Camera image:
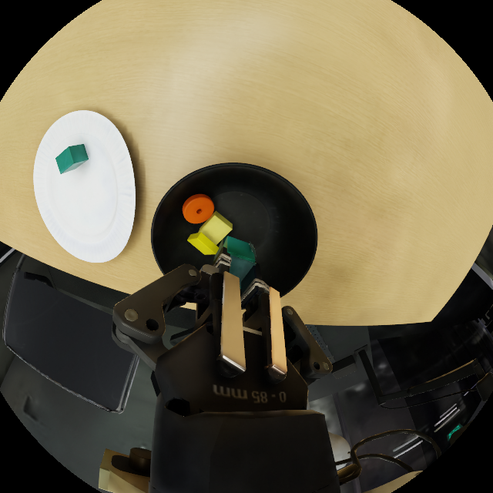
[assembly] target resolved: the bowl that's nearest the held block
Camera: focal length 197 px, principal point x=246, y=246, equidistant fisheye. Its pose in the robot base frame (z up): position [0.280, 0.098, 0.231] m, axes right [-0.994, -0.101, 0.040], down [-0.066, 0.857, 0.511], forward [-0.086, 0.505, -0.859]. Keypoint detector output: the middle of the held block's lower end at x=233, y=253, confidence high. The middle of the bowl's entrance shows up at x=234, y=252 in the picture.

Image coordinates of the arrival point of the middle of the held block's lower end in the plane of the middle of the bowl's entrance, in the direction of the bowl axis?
x=233, y=251

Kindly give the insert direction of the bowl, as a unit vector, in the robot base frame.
[0.00, 0.00, -1.00]

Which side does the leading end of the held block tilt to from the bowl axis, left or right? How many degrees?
left, 2.3 degrees

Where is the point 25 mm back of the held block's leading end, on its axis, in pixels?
x=234, y=268

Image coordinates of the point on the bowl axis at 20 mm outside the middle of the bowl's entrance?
x=233, y=264

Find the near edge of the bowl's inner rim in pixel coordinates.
x=237, y=165

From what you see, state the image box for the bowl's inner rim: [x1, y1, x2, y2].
[153, 166, 315, 308]

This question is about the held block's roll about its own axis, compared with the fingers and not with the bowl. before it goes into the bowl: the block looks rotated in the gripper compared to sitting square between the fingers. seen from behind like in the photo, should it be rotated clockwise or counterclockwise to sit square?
clockwise

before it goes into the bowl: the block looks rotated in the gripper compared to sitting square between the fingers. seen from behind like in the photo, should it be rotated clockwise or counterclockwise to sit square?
clockwise

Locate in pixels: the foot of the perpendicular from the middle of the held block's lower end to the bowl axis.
x=234, y=254

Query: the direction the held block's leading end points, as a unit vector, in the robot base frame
[0.04, 0.02, -1.00]
